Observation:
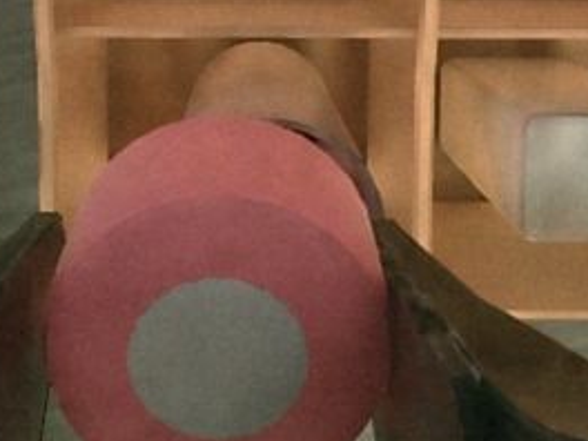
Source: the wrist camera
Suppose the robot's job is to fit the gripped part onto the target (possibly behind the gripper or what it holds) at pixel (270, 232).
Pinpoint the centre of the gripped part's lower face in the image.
(222, 258)
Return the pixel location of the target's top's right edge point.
(387, 229)
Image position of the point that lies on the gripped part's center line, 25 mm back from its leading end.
(218, 360)
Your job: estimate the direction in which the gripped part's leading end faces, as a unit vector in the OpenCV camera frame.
[-0.01, -0.22, 0.98]
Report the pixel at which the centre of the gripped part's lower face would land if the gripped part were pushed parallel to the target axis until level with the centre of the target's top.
(226, 199)
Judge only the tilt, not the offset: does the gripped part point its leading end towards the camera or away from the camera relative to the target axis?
Towards
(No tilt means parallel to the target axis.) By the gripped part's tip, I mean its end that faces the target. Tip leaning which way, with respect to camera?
Toward the camera.
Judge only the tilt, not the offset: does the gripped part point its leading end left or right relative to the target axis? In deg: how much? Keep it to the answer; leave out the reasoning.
0°
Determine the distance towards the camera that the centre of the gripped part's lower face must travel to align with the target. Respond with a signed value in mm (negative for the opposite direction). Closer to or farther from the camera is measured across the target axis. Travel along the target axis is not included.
-6.1
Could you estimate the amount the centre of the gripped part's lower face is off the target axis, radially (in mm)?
9.9 mm
